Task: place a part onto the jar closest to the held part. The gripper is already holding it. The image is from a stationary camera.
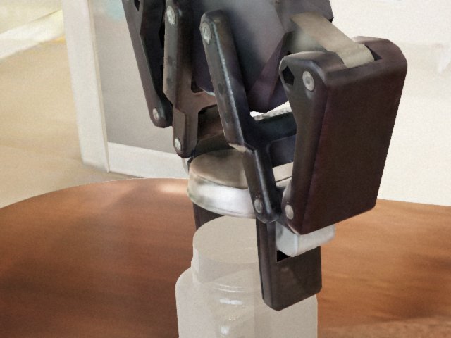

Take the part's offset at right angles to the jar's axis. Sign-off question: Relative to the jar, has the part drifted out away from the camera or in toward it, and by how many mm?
Out away from the camera, 4 mm
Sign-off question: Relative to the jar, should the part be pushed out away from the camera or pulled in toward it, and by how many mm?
In toward the camera, 4 mm
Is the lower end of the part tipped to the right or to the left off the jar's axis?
left
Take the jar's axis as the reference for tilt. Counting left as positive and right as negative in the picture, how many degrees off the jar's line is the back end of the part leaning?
-6°
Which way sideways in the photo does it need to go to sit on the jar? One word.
left
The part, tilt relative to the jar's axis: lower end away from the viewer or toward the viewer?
toward
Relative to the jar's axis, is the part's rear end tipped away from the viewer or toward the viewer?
away
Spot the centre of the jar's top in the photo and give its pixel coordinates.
[242, 236]
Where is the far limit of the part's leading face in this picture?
[247, 173]
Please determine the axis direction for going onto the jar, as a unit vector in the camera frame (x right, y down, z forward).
[0.05, 0.90, 0.44]
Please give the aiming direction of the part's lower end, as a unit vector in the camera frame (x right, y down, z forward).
[-0.06, 0.94, 0.34]
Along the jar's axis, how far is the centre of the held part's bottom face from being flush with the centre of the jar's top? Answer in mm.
15 mm
